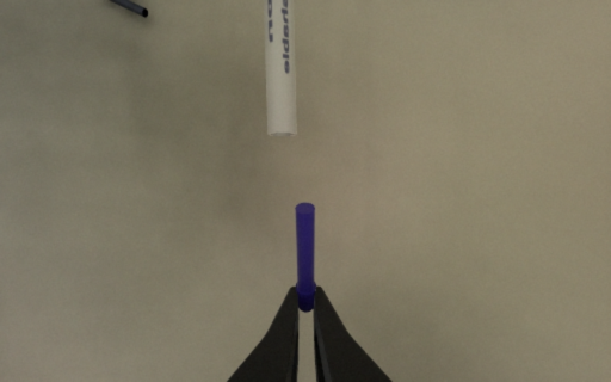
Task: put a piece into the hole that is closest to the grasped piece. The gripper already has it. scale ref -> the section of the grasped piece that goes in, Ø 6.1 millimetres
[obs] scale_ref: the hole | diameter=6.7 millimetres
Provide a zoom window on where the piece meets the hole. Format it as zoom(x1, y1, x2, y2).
zoom(200, 70, 440, 310)
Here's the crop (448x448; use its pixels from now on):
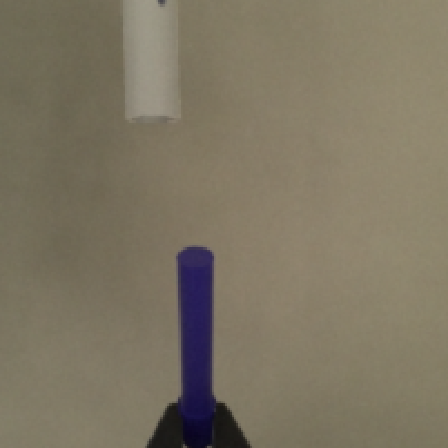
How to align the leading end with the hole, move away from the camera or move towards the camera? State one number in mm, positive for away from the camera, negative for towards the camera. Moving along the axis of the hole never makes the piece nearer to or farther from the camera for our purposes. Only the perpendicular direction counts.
-2.6
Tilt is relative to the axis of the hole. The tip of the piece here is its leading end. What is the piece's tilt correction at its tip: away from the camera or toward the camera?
The tip needs 28° away from the camera.
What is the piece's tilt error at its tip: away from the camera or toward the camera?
The tip is off by 28° toward the camera.
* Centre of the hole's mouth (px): (152, 119)
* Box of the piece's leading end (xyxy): [176, 246, 213, 268]
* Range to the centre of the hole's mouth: 7.2 cm
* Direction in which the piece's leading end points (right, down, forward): [-0.01, -0.85, -0.53]
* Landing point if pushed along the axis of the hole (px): (192, 121)
